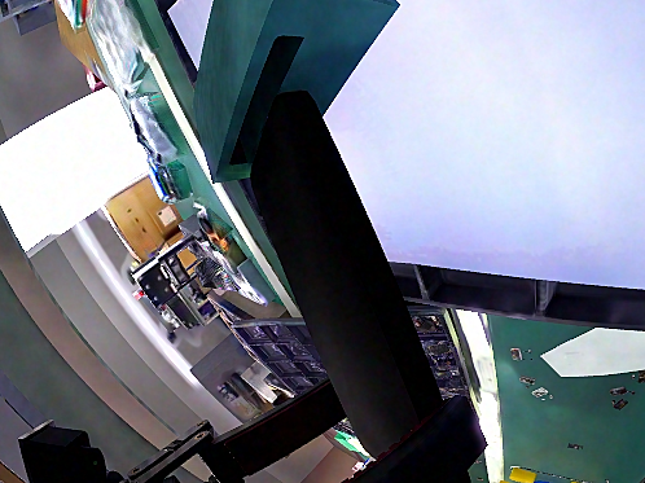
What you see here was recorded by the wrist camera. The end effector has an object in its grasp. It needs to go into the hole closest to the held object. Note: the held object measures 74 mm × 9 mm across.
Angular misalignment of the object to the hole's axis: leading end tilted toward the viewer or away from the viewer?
Toward

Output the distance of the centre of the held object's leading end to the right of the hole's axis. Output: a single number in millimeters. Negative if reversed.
0.4

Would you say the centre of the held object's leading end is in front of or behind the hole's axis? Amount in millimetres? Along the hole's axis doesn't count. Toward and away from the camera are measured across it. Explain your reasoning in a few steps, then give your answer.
Leading end at (268, 137), hole at (257, 112)
Gap along the axis ≈ 4.2 mm
Pushed straight in, it lands at (265, 129)
Its miss has a component of 18.3 px away from the viewer
Scale that way ≈ 1.37 px/mm
Offset = 18.3 / 1.37 = 13.4 mm
So: Behind, 13.4 mm

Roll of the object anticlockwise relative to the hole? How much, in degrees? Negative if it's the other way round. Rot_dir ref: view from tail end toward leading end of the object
7

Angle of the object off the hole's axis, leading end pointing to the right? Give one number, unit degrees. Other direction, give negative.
0

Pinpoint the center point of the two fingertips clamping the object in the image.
(409, 391)

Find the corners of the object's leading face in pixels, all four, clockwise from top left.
(274, 89), (298, 86), (264, 168), (248, 173)

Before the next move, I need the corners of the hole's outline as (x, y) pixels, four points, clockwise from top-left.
(276, 35), (304, 37), (247, 162), (228, 165)

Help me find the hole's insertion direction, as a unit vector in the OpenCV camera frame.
[-0.37, -0.90, 0.24]

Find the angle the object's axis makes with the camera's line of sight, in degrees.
63°

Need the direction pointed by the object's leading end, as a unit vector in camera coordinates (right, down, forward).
[-0.38, -0.91, 0.16]
